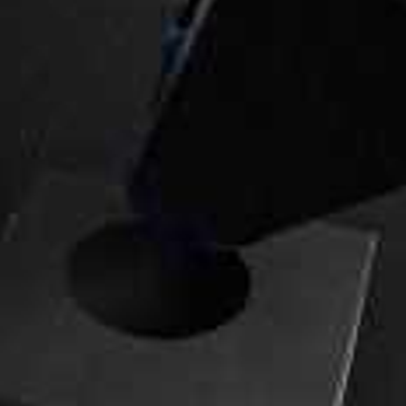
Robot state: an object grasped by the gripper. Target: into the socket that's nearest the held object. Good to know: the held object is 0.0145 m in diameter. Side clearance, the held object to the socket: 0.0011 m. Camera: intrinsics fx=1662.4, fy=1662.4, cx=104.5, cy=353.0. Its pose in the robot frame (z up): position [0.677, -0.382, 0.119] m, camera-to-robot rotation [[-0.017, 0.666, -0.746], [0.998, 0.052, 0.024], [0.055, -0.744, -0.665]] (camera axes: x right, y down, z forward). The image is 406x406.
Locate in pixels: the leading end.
(202, 200)

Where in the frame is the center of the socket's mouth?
(157, 276)

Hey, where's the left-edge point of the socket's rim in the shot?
(64, 267)

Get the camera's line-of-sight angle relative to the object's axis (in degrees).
53

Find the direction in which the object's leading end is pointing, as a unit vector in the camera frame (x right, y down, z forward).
[-0.18, 0.71, 0.68]

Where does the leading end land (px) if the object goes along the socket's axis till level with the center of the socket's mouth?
(198, 232)

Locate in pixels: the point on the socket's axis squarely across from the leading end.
(160, 244)

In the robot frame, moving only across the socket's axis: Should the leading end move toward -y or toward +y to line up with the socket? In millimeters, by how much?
3.8 mm -y

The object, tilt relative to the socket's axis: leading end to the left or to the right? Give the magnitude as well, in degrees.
8 degrees left

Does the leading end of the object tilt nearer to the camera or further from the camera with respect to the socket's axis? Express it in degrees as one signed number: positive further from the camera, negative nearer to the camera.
1

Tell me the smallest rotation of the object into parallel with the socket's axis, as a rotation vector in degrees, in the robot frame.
[7, -2, 0]

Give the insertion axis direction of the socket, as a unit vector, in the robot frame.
[0.00, 0.00, -1.00]

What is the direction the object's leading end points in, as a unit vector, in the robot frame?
[-0.03, -0.13, -0.99]

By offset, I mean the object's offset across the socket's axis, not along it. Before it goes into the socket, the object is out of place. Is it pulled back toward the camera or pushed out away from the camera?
Pushed out

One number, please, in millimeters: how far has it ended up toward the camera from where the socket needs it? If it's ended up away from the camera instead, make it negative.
-7.0 mm

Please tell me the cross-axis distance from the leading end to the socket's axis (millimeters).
7.7
